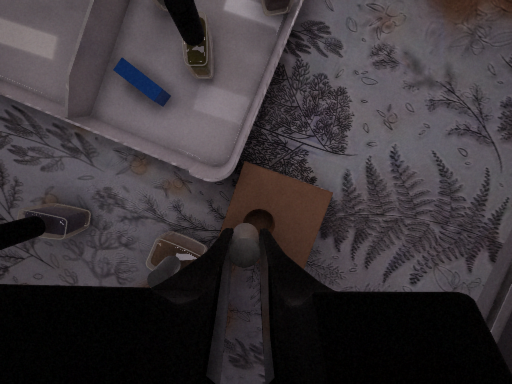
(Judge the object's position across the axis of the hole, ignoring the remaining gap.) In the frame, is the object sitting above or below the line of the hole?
Below

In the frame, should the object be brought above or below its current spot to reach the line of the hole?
Above

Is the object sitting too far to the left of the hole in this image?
Yes
